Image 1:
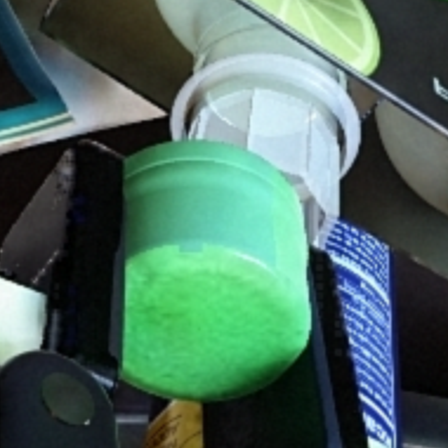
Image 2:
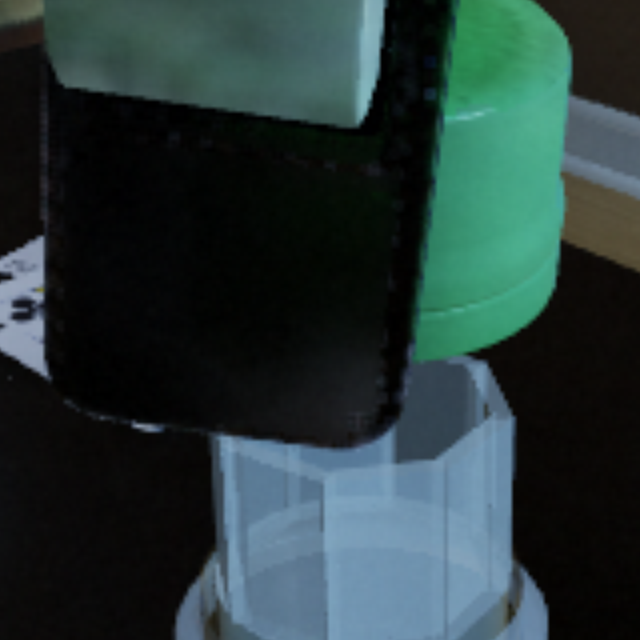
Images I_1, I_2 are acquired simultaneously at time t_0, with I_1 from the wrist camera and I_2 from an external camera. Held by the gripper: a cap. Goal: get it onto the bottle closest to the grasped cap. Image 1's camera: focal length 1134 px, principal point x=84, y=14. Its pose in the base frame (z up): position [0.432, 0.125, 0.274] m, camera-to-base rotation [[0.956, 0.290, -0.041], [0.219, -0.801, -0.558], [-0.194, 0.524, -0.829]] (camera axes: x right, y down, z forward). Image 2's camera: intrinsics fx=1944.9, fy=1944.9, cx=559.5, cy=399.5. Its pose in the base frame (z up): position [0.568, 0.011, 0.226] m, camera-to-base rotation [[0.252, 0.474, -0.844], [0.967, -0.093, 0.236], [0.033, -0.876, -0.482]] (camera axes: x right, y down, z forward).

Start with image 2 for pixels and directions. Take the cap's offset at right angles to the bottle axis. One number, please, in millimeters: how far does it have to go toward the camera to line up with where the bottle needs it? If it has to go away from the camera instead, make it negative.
+8 mm

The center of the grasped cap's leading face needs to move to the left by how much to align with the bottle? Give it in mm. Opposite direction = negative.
1

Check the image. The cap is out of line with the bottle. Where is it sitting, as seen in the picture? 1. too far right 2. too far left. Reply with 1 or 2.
1

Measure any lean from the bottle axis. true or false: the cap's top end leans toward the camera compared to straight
true

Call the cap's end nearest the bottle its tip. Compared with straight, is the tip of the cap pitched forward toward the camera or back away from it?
The tip is pitched back away from the camera.

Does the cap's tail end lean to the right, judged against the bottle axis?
yes

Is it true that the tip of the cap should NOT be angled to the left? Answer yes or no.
yes

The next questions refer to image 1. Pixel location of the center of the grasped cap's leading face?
x=195, y=221

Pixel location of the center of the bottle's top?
x=254, y=216

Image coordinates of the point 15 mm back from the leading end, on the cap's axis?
x=196, y=314

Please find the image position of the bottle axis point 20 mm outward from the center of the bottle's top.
x=242, y=334

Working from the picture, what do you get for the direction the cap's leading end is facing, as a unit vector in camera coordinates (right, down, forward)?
[0.08, -0.53, 0.84]

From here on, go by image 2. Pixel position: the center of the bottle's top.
x=358, y=403

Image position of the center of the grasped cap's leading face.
x=369, y=261

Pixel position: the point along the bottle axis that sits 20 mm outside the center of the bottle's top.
x=353, y=121

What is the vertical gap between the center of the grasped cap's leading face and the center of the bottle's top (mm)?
7 mm

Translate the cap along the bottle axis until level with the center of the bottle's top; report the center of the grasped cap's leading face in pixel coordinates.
x=371, y=348

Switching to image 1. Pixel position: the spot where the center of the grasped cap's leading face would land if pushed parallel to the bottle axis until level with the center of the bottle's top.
x=201, y=186

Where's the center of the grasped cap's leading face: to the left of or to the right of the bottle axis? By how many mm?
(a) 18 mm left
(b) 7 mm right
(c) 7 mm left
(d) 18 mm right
c

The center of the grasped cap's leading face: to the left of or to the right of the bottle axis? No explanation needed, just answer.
left
